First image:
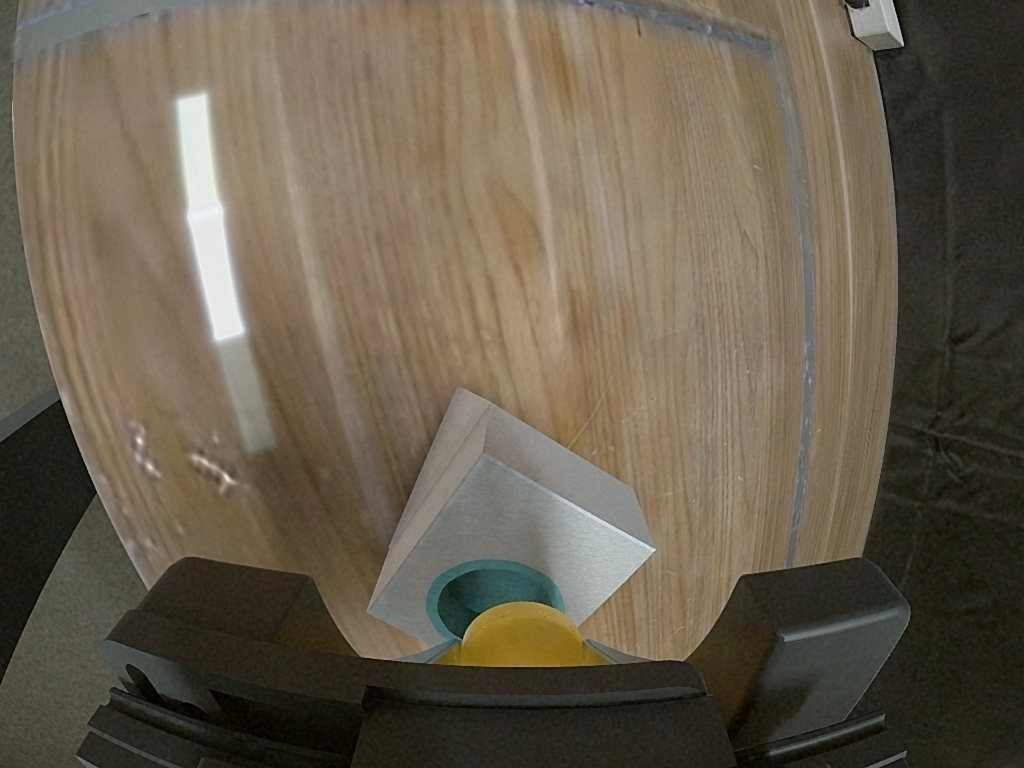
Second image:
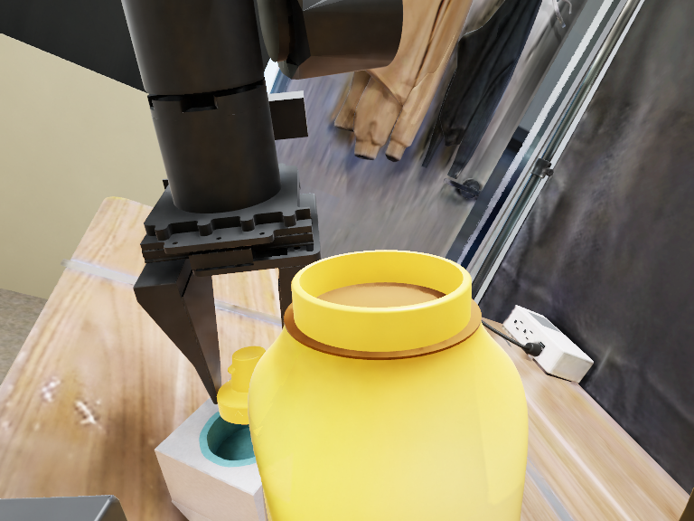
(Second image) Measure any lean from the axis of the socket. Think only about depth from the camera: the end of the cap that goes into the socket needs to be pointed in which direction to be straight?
Away from the camera
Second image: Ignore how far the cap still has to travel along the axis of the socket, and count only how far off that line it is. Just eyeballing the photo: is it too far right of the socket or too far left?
It's too far right.
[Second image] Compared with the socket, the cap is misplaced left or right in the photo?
Right
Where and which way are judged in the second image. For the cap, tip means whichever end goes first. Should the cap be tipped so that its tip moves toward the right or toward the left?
Its tip should move toward the right.
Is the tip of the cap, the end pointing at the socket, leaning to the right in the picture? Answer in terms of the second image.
No
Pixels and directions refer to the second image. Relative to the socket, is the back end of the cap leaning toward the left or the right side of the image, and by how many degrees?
Toward the right side, 3 degrees
